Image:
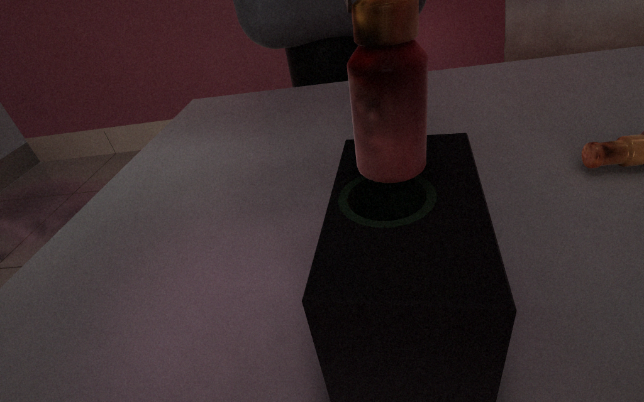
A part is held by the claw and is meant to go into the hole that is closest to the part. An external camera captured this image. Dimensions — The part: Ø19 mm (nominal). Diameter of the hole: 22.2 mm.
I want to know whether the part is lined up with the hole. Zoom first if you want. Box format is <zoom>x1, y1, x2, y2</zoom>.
<zoom>260, 0, 550, 290</zoom>
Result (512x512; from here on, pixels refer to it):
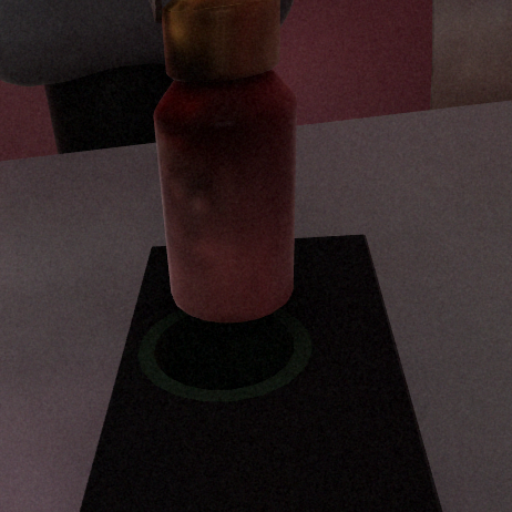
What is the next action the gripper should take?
Move the part 1.9 mm to the left and 4.2 mm nearer to the camera. Then guide it straight in.
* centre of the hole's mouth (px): (222, 345)
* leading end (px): (231, 298)
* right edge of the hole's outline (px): (295, 341)
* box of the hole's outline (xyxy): [154, 308, 294, 389]
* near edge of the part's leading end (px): (234, 329)
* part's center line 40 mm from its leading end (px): (221, 22)
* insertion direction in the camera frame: [0.15, 0.80, 0.58]
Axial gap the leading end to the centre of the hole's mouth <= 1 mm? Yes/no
no
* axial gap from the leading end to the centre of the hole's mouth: 6.2 mm
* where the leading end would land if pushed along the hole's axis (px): (233, 330)
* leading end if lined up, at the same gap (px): (220, 313)
